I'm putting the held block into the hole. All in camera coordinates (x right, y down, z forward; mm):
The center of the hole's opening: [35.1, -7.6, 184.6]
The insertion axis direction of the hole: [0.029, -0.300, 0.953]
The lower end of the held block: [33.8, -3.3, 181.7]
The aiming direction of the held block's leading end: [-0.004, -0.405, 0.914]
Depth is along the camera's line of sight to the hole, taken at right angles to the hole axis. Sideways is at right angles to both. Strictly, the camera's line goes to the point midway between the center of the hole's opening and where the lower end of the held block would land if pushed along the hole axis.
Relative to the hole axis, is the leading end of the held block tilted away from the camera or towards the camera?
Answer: Towards

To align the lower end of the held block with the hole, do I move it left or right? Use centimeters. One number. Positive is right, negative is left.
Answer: 0.27

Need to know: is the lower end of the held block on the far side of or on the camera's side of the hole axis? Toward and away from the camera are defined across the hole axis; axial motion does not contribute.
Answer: Far side
